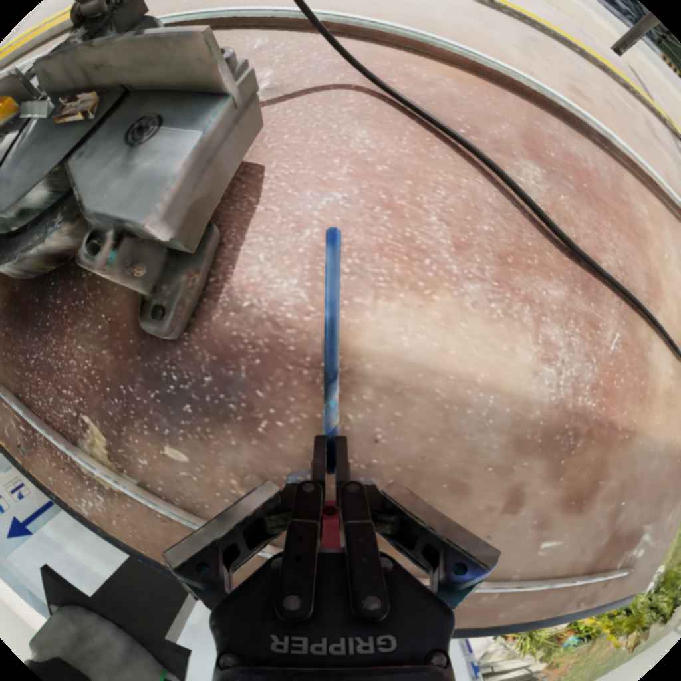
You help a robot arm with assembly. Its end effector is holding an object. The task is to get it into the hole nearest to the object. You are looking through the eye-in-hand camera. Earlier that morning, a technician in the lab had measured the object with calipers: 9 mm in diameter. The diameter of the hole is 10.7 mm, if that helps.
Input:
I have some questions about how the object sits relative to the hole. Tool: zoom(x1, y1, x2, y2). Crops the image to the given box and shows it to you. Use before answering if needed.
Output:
zoom(260, 420, 380, 540)
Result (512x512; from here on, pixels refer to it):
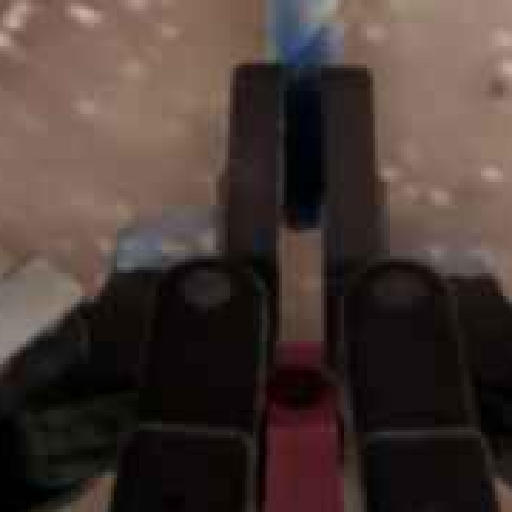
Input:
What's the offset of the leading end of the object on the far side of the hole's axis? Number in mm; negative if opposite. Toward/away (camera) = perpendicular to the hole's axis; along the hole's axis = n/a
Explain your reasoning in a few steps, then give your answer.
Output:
Leading end at (302, 225), hole at (295, 386)
Gap along the axis ≈ 32.8 mm
Pushed straight in, it lands at (299, 394)
Its miss has a component of 7.9 px nearer to the camera
Scale that way ≈ 4.16 px/mm
Offset = 7.9 / 4.16 = 1.9 mm
Answer: -1.9
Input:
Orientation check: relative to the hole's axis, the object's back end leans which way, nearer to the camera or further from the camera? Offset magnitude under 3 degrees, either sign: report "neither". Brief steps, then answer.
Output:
Leading end at (302, 225)
30 mm back along its center line: (303, 37)
If it were straight, that would be at (305, 39)
The difference has a component of 2.0 px further from the camera
At about 3.37 px/mm, that's 2.0 / 3.37 = 0.6 mm
Its back end leans asin(0.6 / 30) = 1° that way, so its leading end points nearer to the camera
Answer: neither
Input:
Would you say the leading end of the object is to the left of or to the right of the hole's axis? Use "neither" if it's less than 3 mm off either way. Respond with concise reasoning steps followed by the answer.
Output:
Leading end at (302, 225), hole at (295, 386)
Gap along the axis ≈ 32.8 mm
Pushed straight in, it lands at (299, 394)
Its miss has a component of 4.3 px to the right
Scale that way ≈ 6.57 px/mm
Offset = 4.3 / 6.57 = 0.7 mm
Answer: neither
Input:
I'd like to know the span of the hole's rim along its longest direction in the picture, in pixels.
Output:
71 px
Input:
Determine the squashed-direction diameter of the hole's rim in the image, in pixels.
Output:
44 px
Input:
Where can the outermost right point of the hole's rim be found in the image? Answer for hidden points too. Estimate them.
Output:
(330, 387)
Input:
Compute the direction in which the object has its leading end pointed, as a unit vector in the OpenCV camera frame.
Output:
[-0.02, 0.99, 0.16]
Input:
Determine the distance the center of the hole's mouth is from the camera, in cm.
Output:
21.4 cm
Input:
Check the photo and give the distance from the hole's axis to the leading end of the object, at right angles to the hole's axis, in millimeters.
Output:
2.0 mm
